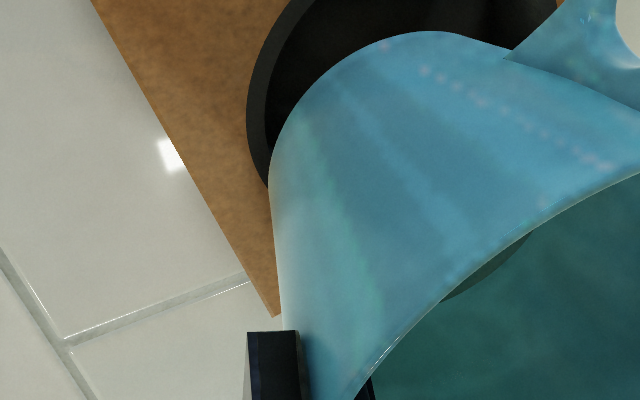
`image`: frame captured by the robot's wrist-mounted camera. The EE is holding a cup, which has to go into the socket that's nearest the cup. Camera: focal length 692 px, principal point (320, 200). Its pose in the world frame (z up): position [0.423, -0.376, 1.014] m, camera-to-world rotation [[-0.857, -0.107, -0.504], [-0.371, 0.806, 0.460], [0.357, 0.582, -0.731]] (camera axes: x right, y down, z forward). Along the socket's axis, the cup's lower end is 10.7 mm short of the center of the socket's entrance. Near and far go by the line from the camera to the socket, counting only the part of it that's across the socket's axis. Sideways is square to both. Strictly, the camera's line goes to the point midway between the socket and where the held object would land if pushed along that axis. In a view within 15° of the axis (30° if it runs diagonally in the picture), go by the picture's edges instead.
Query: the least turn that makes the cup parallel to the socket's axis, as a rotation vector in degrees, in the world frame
[0, 0, 0]

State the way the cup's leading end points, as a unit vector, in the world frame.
[-0.01, 0.01, -1.00]

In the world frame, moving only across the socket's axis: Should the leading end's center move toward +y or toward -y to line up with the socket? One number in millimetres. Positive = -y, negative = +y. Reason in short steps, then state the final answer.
Move to the right ≈ 11.9 mm, along [-0.48, -0.88, 0.00]
Move further from the camera ≈ -0.4 mm, along [-0.88, 0.48, 0.00]
y: 11.9 × -0.88 + -0.4 × 0.48 = -10.7 mm
Final answer: 10.7

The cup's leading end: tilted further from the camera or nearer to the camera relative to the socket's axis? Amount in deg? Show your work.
If it were straight, the cup would be seen about 43° from end-on
It's seen about 43° from end-on
Its rear end leans 43 - 43 = 0°
Final answer: 0°
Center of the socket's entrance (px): (411, 95)
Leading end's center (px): (393, 154)
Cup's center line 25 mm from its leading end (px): (447, 219)
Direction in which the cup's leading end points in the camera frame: [-0.35, -0.58, 0.74]
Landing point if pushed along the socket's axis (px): (374, 130)
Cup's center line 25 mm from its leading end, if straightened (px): (447, 220)
